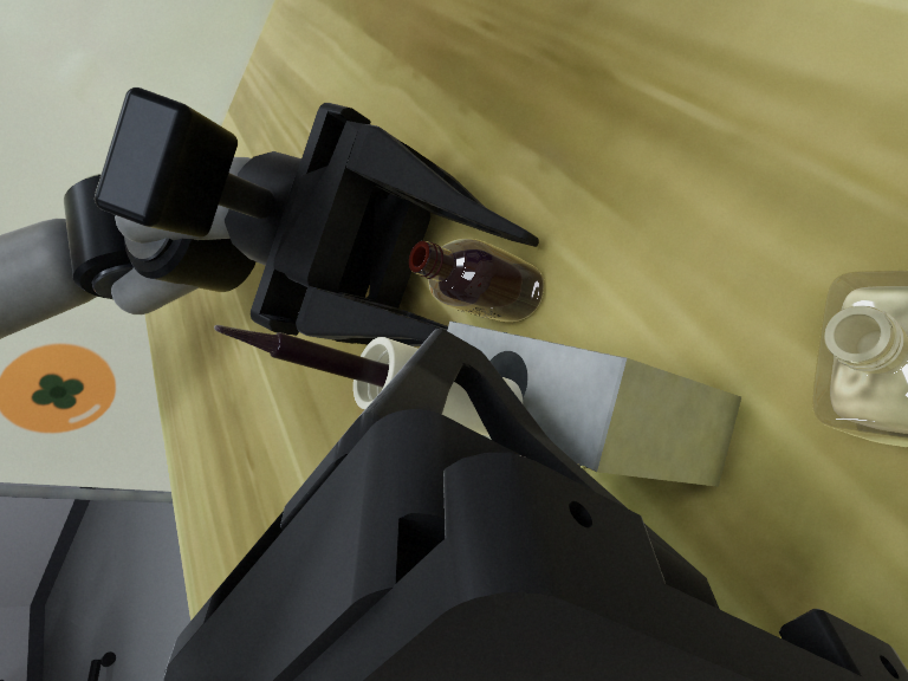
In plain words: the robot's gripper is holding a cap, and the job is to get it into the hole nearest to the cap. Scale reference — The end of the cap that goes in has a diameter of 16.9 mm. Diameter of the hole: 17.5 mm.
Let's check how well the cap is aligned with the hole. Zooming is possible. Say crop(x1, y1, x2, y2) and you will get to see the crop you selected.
crop(240, 250, 570, 580)
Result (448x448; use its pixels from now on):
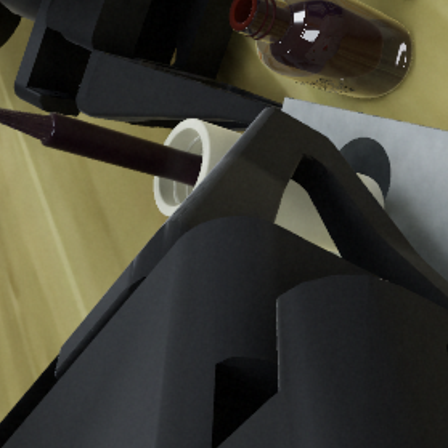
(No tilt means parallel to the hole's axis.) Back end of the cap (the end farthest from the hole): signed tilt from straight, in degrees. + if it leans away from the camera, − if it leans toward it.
4°
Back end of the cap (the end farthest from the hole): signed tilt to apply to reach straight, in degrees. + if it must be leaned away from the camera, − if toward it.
-4°
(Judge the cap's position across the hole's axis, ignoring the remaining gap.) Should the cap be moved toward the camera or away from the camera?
away from the camera
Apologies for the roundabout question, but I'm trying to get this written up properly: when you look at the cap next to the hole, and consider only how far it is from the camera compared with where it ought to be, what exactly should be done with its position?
Move it farther from the camera
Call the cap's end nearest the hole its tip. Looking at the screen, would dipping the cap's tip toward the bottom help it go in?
No
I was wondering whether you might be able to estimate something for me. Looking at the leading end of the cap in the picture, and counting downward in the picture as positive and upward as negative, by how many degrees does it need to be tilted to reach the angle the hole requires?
-3°
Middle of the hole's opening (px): (357, 179)
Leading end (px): (356, 214)
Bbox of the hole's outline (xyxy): [327, 137, 390, 223]
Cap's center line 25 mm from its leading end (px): (254, 187)
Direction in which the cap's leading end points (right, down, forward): [0.77, 0.26, 0.58]
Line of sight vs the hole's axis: 45°
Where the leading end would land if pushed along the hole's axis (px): (361, 216)
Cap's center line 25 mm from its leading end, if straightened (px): (257, 195)
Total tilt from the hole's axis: 5°
